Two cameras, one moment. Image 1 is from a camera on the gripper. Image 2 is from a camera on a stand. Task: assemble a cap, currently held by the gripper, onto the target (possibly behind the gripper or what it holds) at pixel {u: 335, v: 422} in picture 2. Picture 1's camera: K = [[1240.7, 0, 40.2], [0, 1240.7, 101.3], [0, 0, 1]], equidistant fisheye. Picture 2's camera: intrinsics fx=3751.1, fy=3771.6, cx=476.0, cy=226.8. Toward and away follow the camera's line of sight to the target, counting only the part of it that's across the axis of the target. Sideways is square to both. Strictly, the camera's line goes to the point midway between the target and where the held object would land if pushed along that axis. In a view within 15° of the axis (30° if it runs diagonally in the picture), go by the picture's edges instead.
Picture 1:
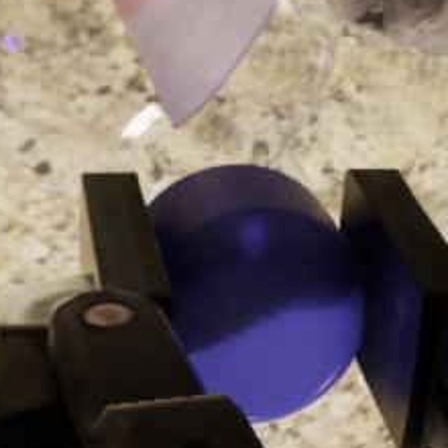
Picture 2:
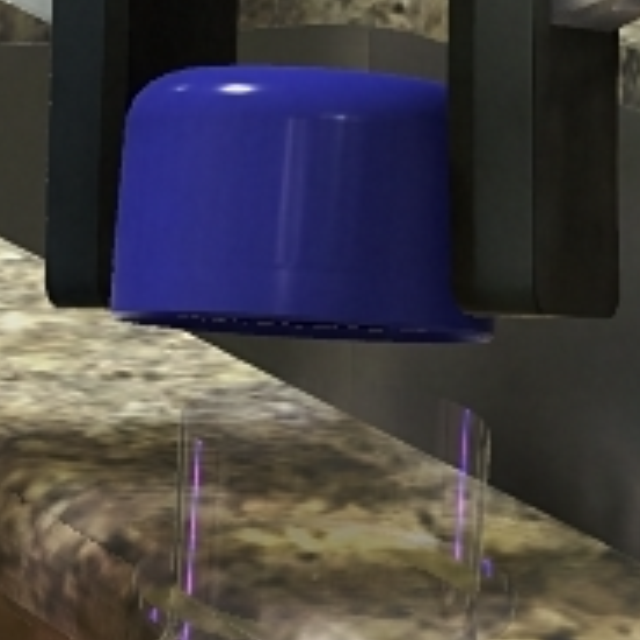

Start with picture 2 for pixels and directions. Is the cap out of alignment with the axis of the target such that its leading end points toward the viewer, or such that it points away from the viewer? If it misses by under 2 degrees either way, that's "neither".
toward

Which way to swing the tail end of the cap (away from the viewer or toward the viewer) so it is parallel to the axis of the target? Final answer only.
toward

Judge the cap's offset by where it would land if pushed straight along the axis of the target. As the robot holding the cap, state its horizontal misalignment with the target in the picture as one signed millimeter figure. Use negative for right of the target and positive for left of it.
+3 mm
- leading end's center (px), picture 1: [230, 269]
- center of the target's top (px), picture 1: [235, 227]
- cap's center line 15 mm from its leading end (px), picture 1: [251, 315]
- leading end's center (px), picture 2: [302, 330]
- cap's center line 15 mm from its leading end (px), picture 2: [313, 145]
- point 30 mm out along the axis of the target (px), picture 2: [356, 61]
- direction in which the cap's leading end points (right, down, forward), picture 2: [-0.05, 1.00, -0.07]
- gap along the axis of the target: 8 mm
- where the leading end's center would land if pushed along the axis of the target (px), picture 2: [297, 420]
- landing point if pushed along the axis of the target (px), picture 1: [215, 235]
